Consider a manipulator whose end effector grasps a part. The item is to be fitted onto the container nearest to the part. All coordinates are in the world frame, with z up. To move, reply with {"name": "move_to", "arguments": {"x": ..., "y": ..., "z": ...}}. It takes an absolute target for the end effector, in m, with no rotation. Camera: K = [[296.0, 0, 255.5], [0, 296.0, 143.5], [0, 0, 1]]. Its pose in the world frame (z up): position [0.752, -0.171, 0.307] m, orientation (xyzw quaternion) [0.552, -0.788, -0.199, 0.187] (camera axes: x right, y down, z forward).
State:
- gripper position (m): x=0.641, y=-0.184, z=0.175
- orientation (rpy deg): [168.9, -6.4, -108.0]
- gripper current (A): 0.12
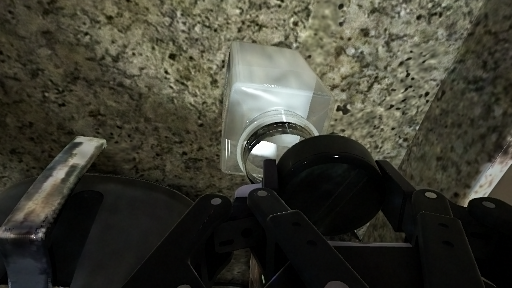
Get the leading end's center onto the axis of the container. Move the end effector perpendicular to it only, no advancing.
{"name": "move_to", "arguments": {"x": 0.642, "y": -0.164, "z": 0.175}}

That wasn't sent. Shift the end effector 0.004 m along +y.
{"name": "move_to", "arguments": {"x": 0.641, "y": -0.180, "z": 0.175}}

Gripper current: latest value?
0.12 A
